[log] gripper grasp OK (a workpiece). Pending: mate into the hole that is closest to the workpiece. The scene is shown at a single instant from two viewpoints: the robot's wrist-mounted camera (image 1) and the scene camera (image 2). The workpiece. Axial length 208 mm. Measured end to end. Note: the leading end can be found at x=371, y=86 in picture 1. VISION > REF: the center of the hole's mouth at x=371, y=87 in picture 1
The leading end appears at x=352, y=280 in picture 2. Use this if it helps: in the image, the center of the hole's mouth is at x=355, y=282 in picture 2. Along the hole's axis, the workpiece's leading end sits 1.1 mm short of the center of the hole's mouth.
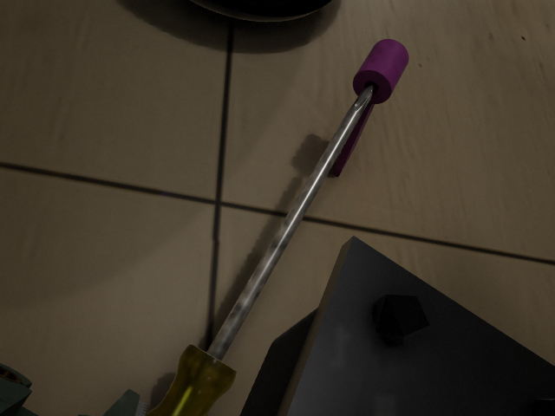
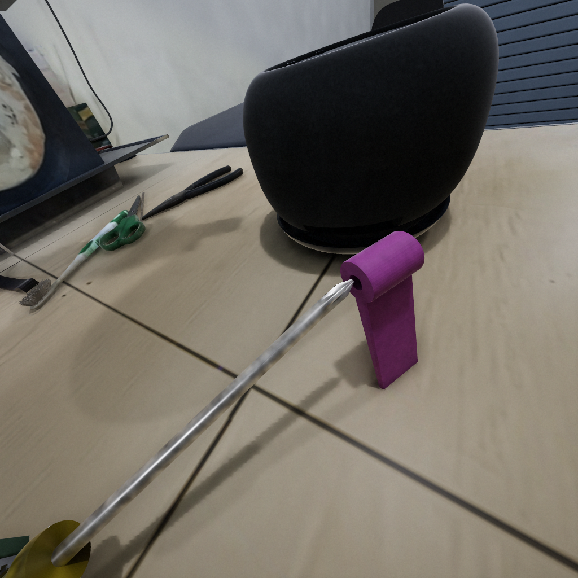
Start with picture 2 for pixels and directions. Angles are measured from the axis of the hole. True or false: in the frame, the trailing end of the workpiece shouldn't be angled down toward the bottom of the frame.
True
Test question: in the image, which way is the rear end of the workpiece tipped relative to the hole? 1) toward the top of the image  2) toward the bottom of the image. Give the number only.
2
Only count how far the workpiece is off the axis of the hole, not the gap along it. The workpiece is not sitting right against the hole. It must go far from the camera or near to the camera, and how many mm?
Far from the camera, by 1 mm.
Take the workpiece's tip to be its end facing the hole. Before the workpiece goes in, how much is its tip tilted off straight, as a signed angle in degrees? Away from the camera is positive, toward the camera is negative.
-10°
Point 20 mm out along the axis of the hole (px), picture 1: x=354, y=116
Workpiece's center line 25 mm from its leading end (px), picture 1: x=345, y=131
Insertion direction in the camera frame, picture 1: [0.45, -0.71, 0.54]
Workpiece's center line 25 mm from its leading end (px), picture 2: x=300, y=329
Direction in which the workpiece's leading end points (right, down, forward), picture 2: [0.73, -0.67, 0.09]
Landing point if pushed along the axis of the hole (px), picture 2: x=355, y=278
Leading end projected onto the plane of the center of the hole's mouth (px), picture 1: x=372, y=84
